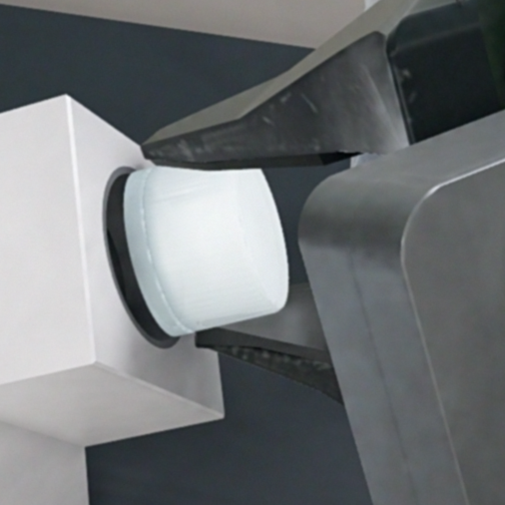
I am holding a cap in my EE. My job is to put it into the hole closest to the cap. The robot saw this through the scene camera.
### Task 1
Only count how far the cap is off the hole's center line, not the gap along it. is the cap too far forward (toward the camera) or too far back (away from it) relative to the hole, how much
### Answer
too far forward, 2 mm
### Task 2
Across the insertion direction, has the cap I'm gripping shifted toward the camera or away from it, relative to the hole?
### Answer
It has shifted toward the camera.
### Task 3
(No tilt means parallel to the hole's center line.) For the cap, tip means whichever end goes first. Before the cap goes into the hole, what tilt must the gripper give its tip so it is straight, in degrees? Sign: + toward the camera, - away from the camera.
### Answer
-5°
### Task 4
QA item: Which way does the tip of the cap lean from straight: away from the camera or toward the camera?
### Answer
The tip leans 5° toward the camera.
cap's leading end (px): (157, 253)
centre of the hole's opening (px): (146, 257)
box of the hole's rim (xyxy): [106, 173, 183, 341]
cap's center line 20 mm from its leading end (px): (258, 229)
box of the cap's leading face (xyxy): [123, 171, 188, 336]
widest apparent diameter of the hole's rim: 172 px
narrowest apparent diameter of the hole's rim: 67 px
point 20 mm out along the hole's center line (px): (244, 233)
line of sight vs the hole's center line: 68 deg
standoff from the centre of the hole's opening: 3 mm
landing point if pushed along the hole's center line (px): (142, 257)
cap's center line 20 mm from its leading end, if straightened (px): (256, 229)
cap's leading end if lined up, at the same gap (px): (161, 253)
